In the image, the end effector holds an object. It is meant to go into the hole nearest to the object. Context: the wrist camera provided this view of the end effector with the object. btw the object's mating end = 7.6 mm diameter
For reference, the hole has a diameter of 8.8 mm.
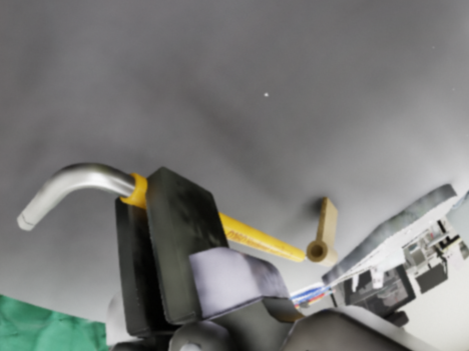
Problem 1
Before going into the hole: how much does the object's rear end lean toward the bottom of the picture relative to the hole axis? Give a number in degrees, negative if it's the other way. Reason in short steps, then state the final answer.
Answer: Leading end at (304,257)
50 mm back along its center line: (275,246)
If it were straight, that would be at (275,247)
The difference has a component of 0.8 px toward the top of the picture
At about 2.05 px/mm, that's 0.8 / 2.05 = 0.4 mm
Its rear end leans asin(0.4 / 50) = 0° that way
So: 0
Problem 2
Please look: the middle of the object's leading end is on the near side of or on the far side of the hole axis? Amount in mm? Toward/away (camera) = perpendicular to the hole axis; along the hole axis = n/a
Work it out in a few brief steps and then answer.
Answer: Leading end at (304,257), hole at (316,251)
Gap along the axis ≈ 8.3 mm
Pushed straight in, it lands at (308,259)
Its miss has a component of 4.9 px to the far side
Scale that way ≈ 1.39 px/mm
Offset = 4.9 / 1.39 = 3.5 mm
So: 3.5 mm to the far side
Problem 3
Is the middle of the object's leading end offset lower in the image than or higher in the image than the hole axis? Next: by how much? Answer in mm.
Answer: 7.1 mm lower
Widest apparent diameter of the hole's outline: 13 px
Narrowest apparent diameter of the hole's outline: 12 px
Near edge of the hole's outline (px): (322,253)
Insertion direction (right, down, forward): [0.66, 0.31, 0.69]
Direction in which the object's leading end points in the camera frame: [0.65, 0.31, 0.69]
